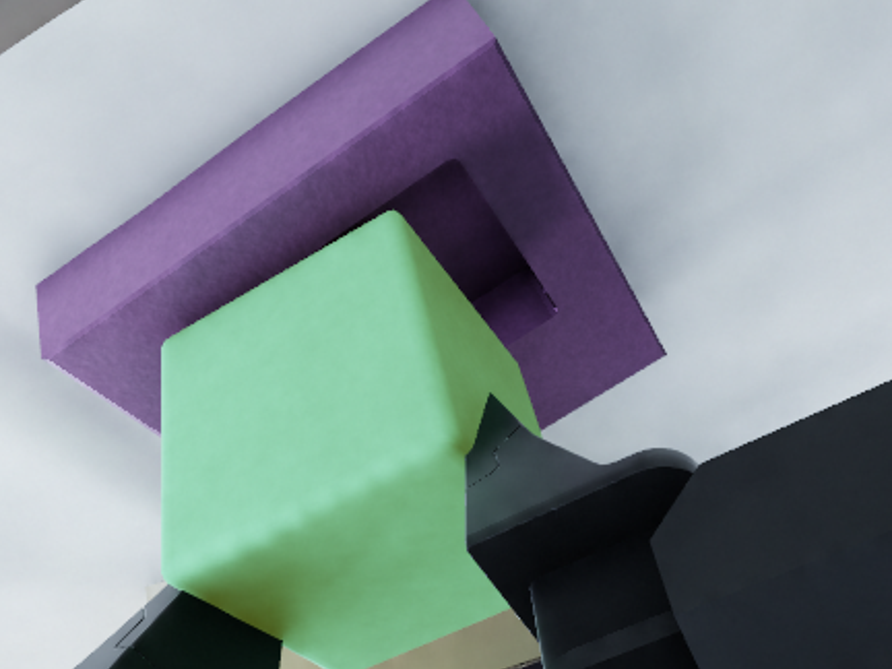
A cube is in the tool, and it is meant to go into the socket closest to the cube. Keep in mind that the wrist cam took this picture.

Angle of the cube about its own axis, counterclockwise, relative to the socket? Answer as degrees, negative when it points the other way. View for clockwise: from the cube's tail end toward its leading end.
1

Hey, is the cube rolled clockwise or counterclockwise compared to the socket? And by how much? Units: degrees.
1° counterclockwise

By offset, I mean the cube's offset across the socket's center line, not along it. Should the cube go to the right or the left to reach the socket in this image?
The right

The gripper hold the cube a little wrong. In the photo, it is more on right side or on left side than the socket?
Left side

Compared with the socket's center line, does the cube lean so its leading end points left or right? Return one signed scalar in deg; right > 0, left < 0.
8

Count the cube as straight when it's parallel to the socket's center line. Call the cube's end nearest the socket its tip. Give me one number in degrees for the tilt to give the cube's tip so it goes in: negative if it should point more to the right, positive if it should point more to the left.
+8°

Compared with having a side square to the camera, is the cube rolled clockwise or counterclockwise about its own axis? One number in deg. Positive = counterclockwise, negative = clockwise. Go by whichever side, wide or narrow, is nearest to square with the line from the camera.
26
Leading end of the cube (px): (348, 351)
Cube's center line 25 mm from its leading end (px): (363, 436)
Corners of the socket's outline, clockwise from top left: (220, 315), (455, 154), (560, 312), (362, 437)
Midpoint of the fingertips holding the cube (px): (375, 464)
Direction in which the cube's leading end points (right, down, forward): [-0.16, -0.74, 0.66]
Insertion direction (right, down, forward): [-0.29, -0.70, 0.65]
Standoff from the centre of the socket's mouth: 7.7 mm
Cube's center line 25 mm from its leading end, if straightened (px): (379, 432)
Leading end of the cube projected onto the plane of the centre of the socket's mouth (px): (339, 329)
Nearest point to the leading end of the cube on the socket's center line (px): (413, 335)
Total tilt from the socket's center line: 8°
